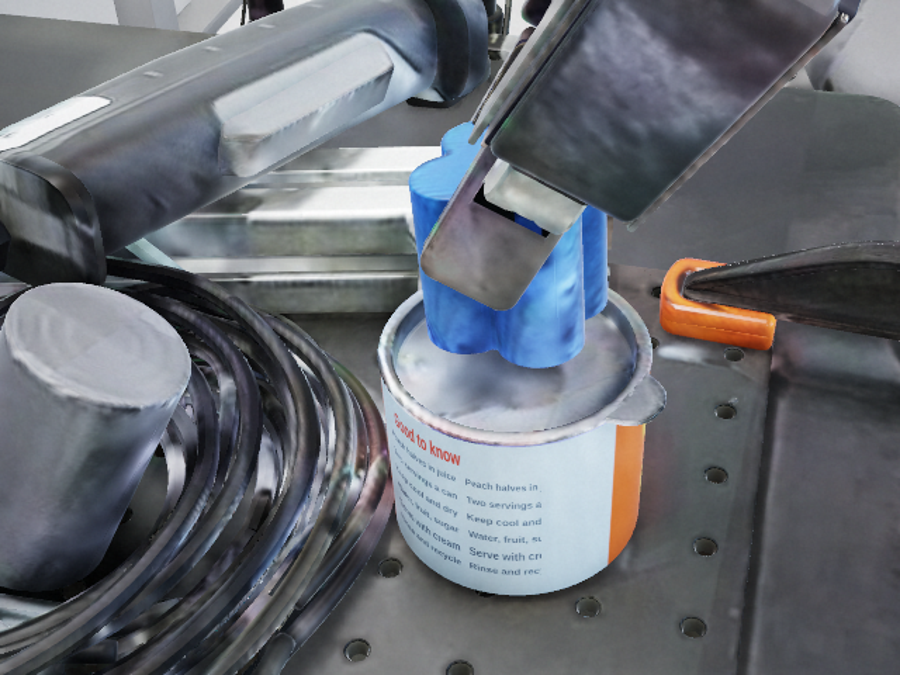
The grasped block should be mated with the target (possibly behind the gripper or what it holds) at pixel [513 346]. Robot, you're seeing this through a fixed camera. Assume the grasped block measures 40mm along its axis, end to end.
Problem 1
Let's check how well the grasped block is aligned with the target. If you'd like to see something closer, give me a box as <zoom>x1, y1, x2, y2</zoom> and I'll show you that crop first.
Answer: <zoom>240, 140, 720, 620</zoom>
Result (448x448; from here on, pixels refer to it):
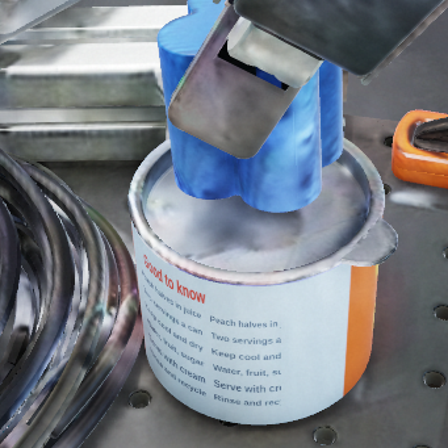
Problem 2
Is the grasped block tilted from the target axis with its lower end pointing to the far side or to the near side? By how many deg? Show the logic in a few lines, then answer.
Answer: If it were straight, the grasped block would be seen about 51° from end-on
It's seen about 55° from end-on
Its upper end leans 55 - 51 = 4° to the far side, so its lower end points to the near side
So: 4° to the near side
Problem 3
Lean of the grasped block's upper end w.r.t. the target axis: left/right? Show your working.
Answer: Lower end at [259, 162]
10 mm back along its center line: [257, 128]
If it were straight, that would be at [259, 129]
The difference has a component of 2.6 px left
At about 4.14 px/mm, that's 2.6 / 4.14 = 0.6 mm
Its upper end leans asin(0.6 / 10) = 3° that way, so its lower end points right
So: left
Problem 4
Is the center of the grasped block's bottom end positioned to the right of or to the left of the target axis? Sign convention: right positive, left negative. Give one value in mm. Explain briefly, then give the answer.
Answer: Lower end at [259, 162], target at [255, 192]
Gap along the axis ≈ 9.5 mm
Pushed straight in, it lands at [259, 191]
Its miss has a component of 4.2 px right
Scale that way ≈ 3.96 px/mm
Offset = 4.2 / 3.96 = 1.1 mm
So: 1.1
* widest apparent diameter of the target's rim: 228 px
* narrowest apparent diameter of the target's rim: 147 px
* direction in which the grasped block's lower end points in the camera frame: [0.09, 0.80, 0.59]
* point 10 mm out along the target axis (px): [255, 161]
